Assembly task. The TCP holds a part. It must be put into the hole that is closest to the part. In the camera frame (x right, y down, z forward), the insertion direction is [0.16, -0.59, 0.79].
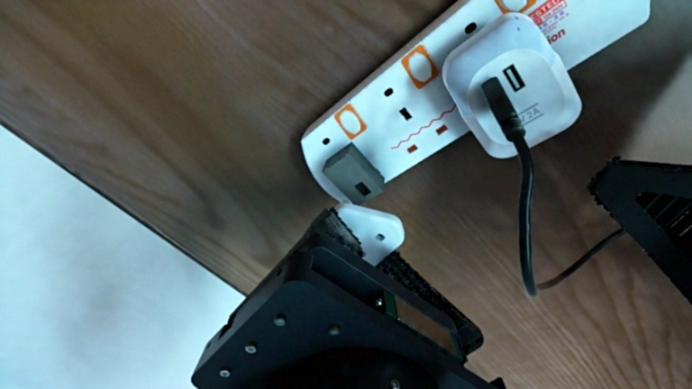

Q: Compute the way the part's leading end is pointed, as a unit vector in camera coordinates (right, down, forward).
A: [0.15, -0.57, 0.81]

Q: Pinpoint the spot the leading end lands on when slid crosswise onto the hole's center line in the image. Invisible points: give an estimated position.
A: x=360, y=199

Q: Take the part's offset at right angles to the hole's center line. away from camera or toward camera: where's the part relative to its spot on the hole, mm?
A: away from camera, 4.9 mm

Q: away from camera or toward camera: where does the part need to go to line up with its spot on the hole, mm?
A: toward camera, 4.9 mm

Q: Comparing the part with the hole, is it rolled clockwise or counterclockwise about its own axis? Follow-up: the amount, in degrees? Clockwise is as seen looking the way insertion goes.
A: Counterclockwise, 14.6°

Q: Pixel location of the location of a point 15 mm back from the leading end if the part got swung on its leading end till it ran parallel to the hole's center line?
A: x=343, y=217

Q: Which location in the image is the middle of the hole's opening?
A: x=362, y=189

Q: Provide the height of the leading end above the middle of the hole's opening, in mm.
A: 11.9 mm

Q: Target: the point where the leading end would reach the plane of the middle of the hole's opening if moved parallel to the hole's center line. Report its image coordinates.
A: x=349, y=192

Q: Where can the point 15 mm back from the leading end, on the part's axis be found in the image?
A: x=343, y=216

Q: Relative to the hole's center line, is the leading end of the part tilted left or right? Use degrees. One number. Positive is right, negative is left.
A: -0.5

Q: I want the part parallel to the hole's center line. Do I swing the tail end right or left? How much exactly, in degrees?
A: Left, 0.5°

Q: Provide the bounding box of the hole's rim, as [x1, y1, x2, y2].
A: [353, 181, 371, 196]

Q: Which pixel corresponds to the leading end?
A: x=347, y=202
